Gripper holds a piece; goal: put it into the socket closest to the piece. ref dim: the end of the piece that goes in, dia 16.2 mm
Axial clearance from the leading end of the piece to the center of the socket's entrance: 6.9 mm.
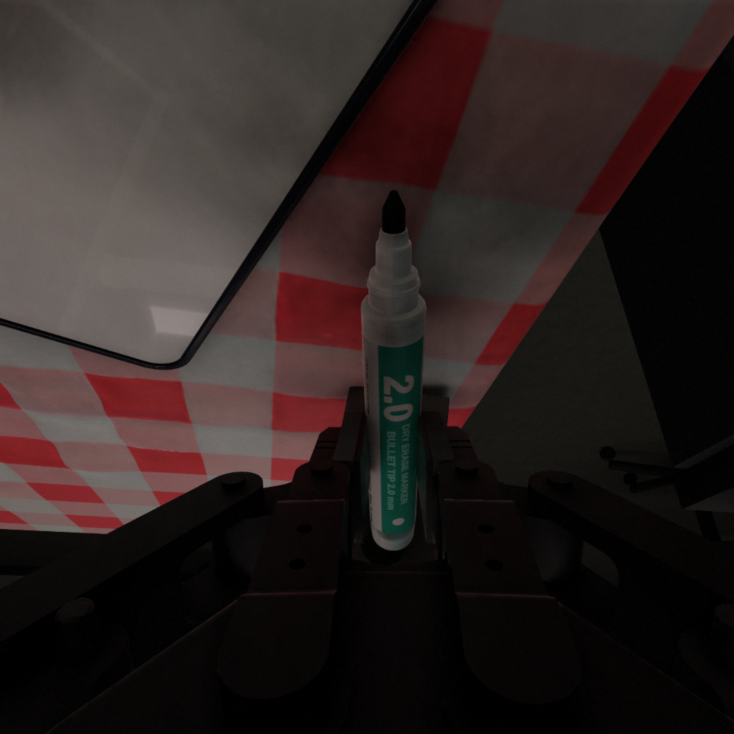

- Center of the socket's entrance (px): [383, 542]
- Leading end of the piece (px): [392, 533]
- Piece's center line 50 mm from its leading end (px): [393, 439]
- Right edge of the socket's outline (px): [405, 542]
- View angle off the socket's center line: 13 degrees
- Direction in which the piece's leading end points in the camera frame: [0.03, 0.78, 0.63]
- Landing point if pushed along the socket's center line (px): [392, 538]
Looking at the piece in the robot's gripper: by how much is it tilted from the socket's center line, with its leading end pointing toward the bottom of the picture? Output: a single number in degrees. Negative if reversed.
20
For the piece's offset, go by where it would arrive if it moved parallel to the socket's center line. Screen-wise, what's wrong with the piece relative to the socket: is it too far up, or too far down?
It's too far up on the screen.
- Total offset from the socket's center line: 3.9 mm
